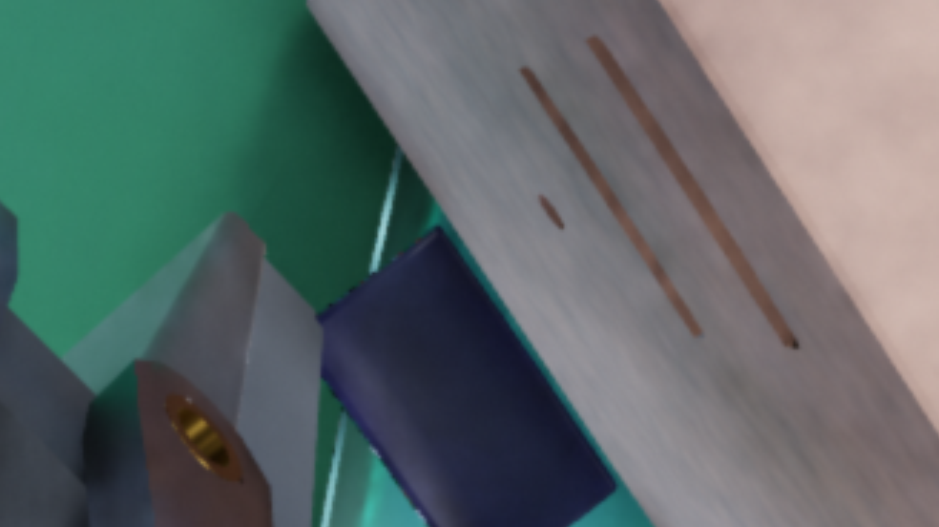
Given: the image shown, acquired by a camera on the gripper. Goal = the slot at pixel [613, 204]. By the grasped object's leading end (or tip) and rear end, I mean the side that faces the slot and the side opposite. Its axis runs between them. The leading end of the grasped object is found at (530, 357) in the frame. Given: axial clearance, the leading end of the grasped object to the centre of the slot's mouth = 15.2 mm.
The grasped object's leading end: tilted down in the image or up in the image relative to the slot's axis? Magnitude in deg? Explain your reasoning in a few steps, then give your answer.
Leading end at (530, 357)
10 mm back along its center line: (434, 427)
If it were straight, that would be at (432, 424)
The difference has a component of 3.5 px down in the image
At about 11.85 px/mm, that's 3.5 / 11.85 = 0.3 mm
Its rear end leans asin(0.3 / 10) = 2° that way, so its leading end points up in the image
So: 2 degrees up
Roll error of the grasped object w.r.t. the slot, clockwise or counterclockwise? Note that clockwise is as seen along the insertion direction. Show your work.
Across its leading end, its midline runs from (439, 225) to (618, 486)
Matched to the slot, that would run from (436, 225) to (622, 488)
So it's rolled about 5° clockwise
So: clockwise
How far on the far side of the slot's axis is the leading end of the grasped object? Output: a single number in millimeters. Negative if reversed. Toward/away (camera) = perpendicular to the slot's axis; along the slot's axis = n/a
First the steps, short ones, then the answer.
Leading end at (530, 357), slot at (613, 204)
Gap along the axis ≈ 15.2 mm
Pushed straight in, it lands at (679, 255)
Its miss has a component of 23.6 px closer to the camera
Scale that way ≈ 2.91 px/mm
Offset = 23.6 / 2.91 = 8.1 mm
So: -8.1
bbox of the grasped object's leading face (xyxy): [438, 226, 618, 484]
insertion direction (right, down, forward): [0.82, -0.57, -0.02]
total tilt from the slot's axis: 2 degrees
